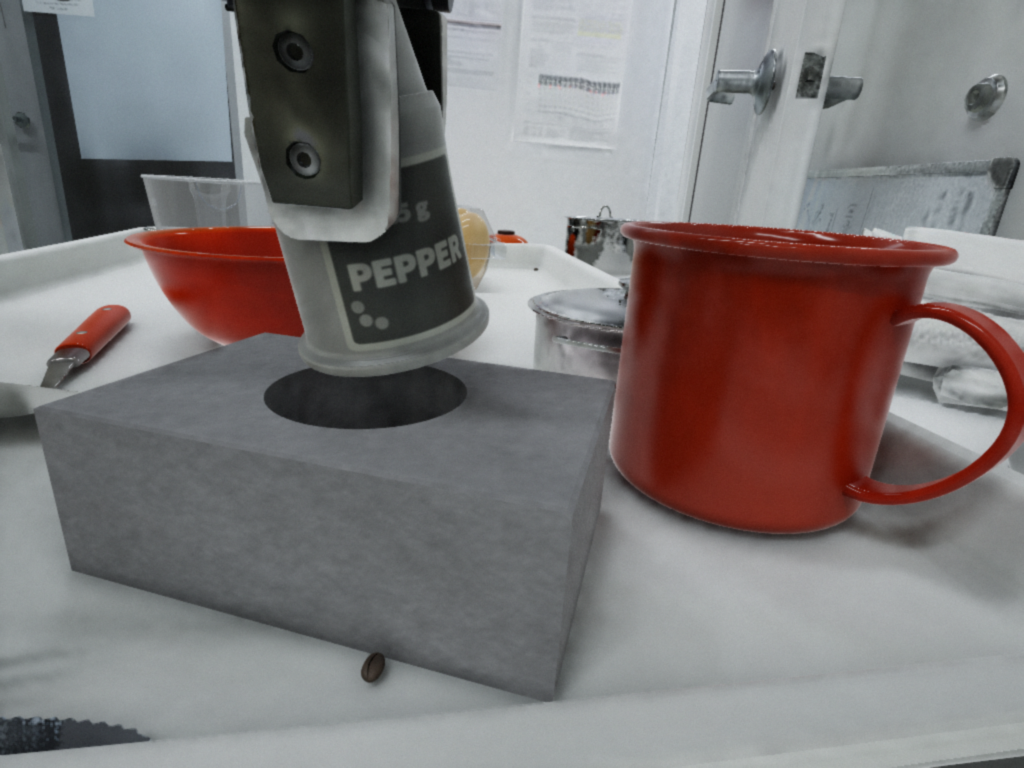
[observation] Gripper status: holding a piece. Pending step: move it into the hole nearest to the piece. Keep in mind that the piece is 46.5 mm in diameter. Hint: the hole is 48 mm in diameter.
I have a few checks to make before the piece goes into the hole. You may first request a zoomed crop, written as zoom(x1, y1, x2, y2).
zoom(80, 100, 530, 550)
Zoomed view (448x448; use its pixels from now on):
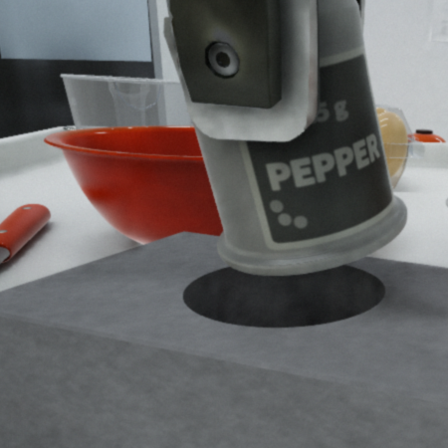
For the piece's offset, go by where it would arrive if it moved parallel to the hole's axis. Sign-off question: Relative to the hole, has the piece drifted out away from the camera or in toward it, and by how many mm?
Out away from the camera, 3.1 mm
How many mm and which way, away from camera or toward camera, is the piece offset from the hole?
3.1 mm away from the camera.
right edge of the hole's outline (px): (384, 286)
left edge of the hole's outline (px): (184, 290)
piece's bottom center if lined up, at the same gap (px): (286, 235)
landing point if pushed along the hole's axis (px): (316, 283)
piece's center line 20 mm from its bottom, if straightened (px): (315, 149)
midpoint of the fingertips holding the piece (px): (293, 107)
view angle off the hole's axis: 70.1 degrees
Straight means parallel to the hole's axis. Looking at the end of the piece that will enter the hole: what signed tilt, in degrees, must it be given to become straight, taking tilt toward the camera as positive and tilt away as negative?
7.9°
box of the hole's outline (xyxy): [183, 259, 385, 327]
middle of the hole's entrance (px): (288, 288)
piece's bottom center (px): (315, 231)
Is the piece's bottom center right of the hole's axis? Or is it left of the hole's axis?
right
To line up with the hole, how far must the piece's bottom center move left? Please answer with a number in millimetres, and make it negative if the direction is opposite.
6.9
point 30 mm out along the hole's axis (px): (285, 165)
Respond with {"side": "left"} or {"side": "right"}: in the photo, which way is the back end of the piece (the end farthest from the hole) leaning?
{"side": "left"}
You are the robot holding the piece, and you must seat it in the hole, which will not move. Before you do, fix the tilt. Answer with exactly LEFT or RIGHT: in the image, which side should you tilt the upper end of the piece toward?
RIGHT
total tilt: 14.5 degrees
